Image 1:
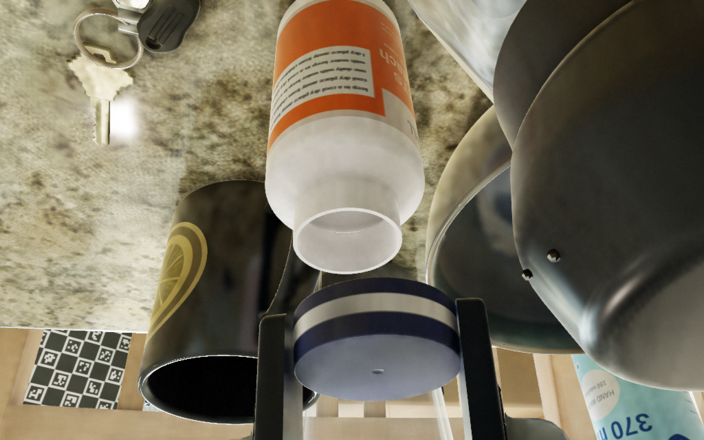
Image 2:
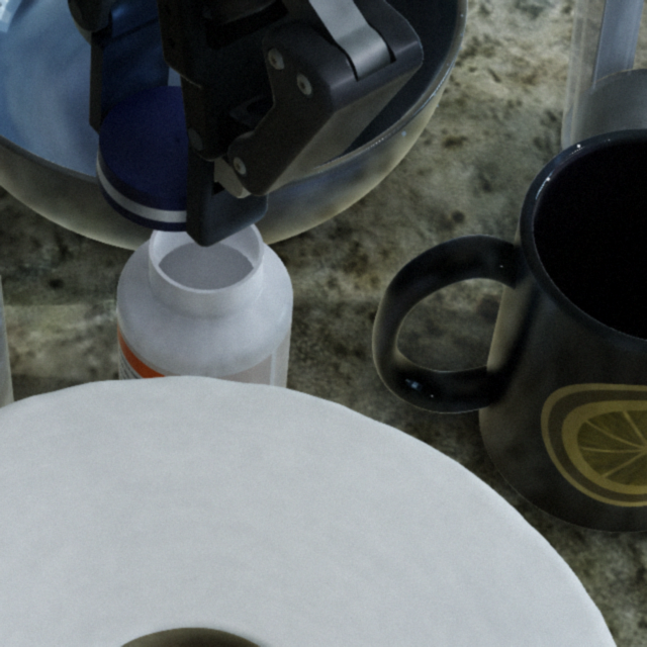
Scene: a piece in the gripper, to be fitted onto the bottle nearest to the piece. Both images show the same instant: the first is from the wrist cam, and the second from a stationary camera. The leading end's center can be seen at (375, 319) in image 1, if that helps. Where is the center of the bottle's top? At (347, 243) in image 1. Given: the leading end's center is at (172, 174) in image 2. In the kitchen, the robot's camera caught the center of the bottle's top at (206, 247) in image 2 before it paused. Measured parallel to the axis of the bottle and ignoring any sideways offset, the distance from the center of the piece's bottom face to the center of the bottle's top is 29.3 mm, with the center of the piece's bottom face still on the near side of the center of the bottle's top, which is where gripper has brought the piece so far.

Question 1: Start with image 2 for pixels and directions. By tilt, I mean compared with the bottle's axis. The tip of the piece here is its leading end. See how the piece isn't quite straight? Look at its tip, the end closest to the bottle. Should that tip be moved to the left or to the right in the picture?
Right
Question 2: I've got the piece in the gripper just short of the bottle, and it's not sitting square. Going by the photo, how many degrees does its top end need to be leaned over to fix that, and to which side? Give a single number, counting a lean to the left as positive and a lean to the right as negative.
2°
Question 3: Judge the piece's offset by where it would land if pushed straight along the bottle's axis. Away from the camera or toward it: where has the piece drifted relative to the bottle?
Away from it
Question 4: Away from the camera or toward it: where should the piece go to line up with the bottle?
Toward it
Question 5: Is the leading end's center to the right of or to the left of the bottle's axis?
left
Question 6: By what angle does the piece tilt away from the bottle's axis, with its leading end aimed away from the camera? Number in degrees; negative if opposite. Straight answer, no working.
0
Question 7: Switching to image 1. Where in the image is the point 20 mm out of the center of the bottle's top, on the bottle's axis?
(350, 303)
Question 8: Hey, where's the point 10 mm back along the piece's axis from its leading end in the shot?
(377, 357)
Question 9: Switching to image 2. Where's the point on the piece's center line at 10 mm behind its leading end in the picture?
(173, 148)
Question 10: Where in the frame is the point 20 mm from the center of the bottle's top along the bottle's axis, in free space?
(207, 201)
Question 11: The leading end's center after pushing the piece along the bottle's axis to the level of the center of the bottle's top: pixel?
(172, 243)
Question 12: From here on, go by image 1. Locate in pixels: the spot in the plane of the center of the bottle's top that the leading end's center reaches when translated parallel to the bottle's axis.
(368, 226)
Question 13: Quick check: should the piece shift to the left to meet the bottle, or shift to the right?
It should shift to the left.
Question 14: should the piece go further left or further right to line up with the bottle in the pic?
further left
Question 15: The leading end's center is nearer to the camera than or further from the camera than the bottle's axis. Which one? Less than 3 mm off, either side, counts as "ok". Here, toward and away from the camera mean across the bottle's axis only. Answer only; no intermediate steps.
nearer
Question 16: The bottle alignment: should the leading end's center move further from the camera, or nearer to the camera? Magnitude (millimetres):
further, 7.3 mm
